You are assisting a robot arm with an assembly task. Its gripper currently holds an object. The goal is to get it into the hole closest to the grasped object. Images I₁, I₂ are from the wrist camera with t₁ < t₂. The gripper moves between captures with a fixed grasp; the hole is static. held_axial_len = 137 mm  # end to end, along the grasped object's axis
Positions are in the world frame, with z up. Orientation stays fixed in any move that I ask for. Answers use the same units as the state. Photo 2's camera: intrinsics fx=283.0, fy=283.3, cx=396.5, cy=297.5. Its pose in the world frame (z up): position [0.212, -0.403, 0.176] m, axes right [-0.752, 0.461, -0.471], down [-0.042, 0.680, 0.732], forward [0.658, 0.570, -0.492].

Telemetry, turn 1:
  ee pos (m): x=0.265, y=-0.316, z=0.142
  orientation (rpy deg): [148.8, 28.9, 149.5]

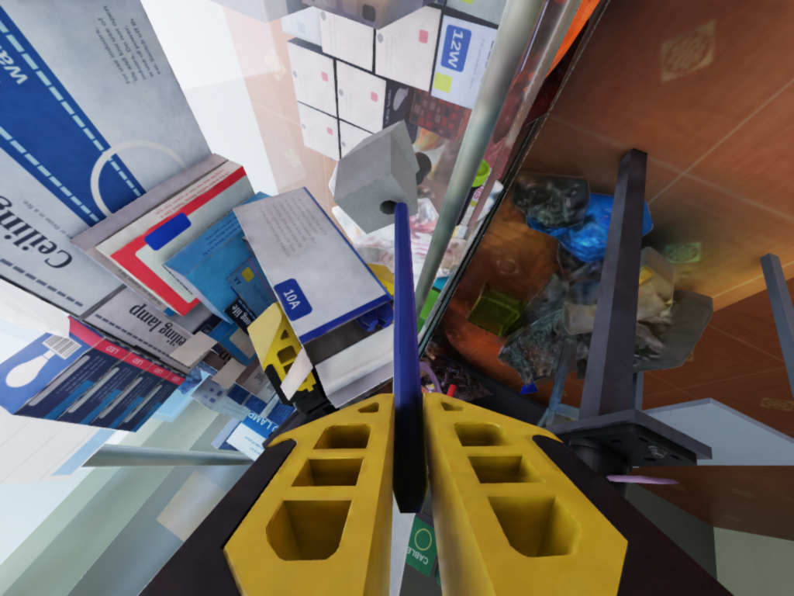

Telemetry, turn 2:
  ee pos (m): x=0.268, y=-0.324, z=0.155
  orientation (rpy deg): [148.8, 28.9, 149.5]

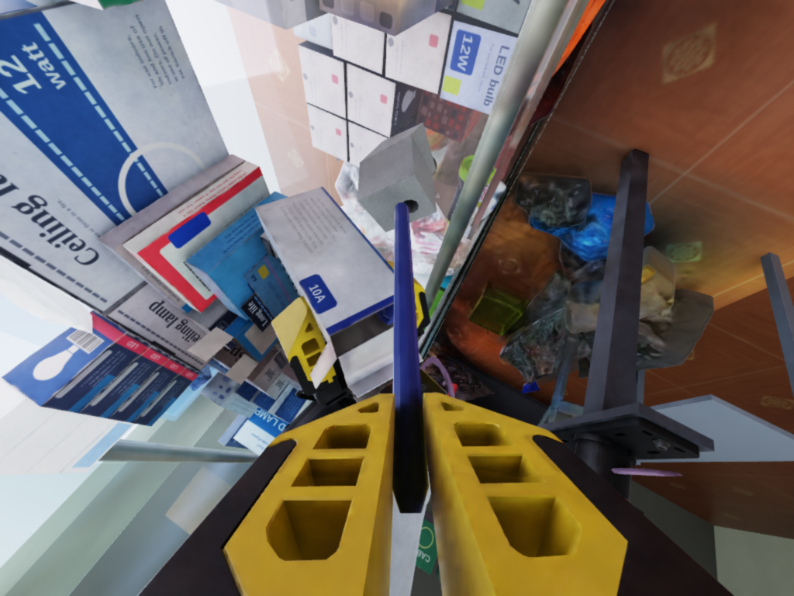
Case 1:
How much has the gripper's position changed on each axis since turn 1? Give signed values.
x=0.003, y=-0.008, z=0.013
